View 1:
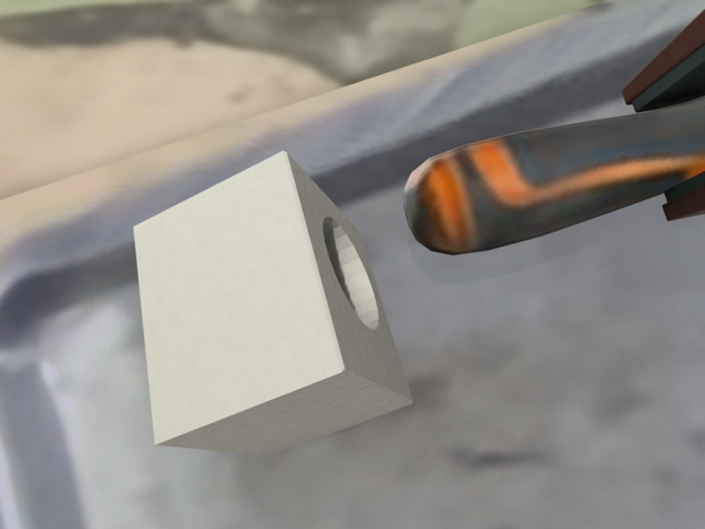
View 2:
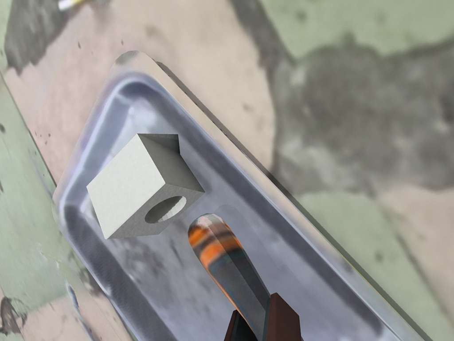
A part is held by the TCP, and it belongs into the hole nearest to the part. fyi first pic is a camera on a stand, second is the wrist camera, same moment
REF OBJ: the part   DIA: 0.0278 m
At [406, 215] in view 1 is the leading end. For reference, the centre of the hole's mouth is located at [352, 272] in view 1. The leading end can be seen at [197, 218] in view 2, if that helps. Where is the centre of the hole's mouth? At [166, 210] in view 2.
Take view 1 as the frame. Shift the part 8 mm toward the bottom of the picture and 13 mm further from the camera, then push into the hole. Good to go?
No. That move goes the wrong way. Swing the part's rear end 10 degrees toward the top of the picture and 11 degrees nearer to the camera, pivoting on its leading end. Shift the part 8 mm toward the bottom of the picture and 13 mm nearer to the camera. Then push it straight in.
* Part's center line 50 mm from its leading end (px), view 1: [594, 167]
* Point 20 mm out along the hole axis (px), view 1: [427, 239]
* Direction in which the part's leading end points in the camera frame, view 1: [-0.97, 0.24, 0.04]
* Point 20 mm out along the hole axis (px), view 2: [180, 234]
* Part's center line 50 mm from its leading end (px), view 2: [241, 283]
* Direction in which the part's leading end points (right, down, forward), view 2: [-0.59, -0.79, 0.18]
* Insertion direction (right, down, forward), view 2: [-0.55, -0.72, 0.42]
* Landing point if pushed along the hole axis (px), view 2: [185, 199]
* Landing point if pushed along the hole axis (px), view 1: [350, 240]

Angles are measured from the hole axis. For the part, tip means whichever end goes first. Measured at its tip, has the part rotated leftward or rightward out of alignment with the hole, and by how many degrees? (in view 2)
Leftward, 4°
